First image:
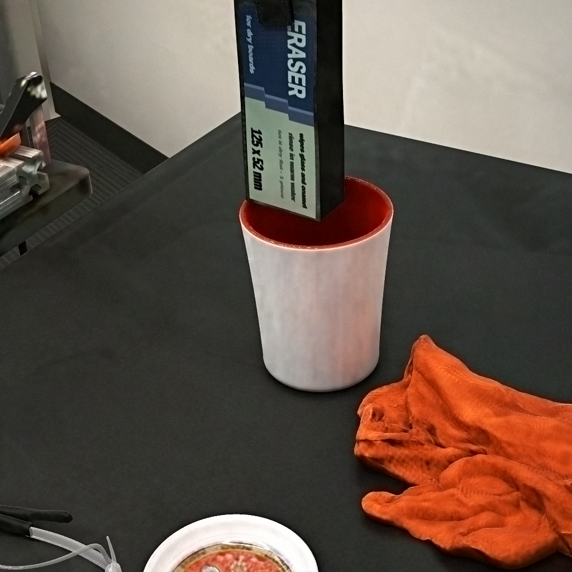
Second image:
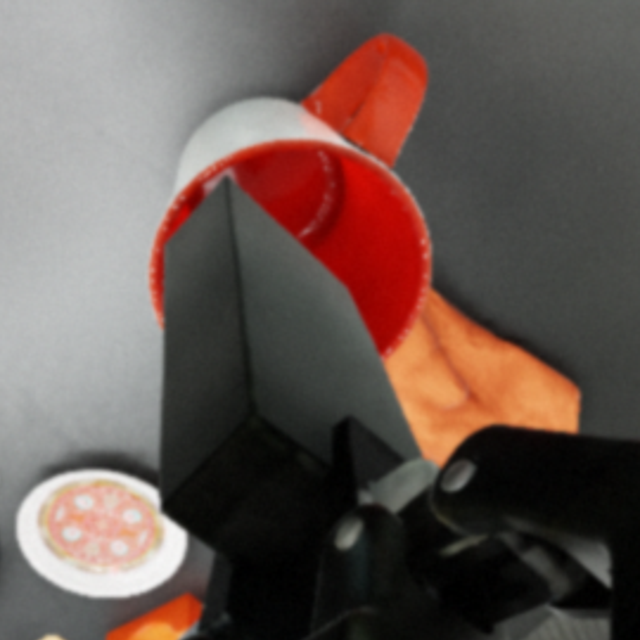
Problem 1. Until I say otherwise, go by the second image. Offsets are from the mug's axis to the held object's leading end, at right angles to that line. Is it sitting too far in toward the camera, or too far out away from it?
Too far in toward the camera
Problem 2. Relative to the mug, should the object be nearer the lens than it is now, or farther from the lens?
Farther
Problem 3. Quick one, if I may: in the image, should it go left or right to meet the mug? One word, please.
right
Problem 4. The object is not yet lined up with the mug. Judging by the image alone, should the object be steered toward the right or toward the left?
Toward the right
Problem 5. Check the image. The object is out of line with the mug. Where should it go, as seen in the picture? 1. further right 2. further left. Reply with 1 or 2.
1
